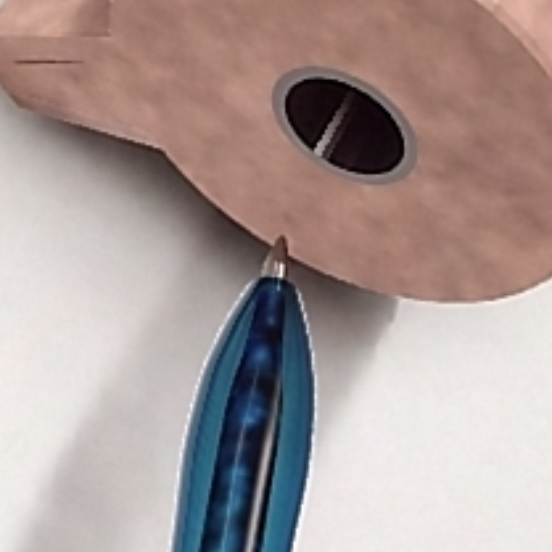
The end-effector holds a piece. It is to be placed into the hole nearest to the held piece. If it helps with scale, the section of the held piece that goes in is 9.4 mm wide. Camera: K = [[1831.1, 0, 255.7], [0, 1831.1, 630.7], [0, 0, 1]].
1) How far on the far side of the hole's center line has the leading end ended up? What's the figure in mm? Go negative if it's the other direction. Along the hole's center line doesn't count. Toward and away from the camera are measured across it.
0.3

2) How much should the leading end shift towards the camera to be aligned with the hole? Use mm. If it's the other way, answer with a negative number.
0.3

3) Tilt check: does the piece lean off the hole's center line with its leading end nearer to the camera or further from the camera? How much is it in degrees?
9° further

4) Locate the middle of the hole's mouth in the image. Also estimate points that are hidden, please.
[344, 127]

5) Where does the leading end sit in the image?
[282, 236]

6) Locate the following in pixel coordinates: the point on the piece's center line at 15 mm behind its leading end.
[256, 392]

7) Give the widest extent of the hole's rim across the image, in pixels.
133

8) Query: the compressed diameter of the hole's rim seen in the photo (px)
78

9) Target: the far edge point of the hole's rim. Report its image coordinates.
[325, 160]

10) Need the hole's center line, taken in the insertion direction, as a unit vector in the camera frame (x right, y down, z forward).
[0.44, -0.83, 0.35]

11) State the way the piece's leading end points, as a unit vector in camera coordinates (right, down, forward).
[0.14, -0.89, 0.44]

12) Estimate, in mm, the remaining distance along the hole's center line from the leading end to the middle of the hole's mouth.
11.6 mm
